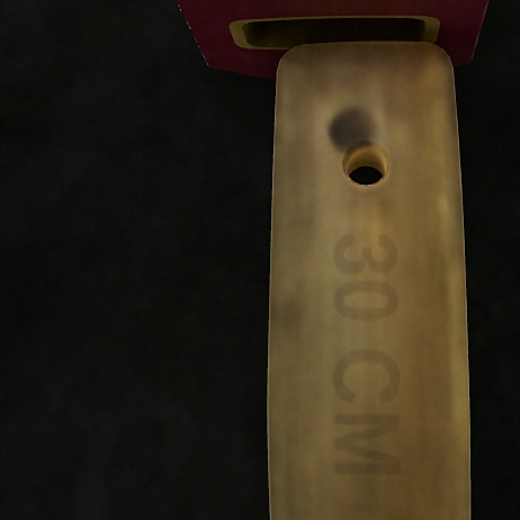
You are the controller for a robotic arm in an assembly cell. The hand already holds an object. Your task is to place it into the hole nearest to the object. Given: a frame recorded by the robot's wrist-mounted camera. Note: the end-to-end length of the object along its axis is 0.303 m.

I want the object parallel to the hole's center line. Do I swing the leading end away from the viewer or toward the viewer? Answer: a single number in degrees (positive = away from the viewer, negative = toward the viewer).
-5
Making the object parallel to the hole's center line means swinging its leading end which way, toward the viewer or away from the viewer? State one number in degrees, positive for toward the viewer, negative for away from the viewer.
5
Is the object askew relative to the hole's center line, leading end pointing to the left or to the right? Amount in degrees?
0°
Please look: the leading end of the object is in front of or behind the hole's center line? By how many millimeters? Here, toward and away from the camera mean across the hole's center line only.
behind, 2 mm
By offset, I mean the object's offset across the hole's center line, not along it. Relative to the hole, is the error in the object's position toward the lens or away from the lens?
Away from the lens
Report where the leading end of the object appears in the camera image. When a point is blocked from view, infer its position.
(363, 51)
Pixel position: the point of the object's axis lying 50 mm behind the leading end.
(364, 398)
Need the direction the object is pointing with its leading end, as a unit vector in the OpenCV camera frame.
[0.02, -0.95, 0.32]
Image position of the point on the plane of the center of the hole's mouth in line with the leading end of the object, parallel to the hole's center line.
(363, 39)
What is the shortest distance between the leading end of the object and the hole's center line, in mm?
5 mm
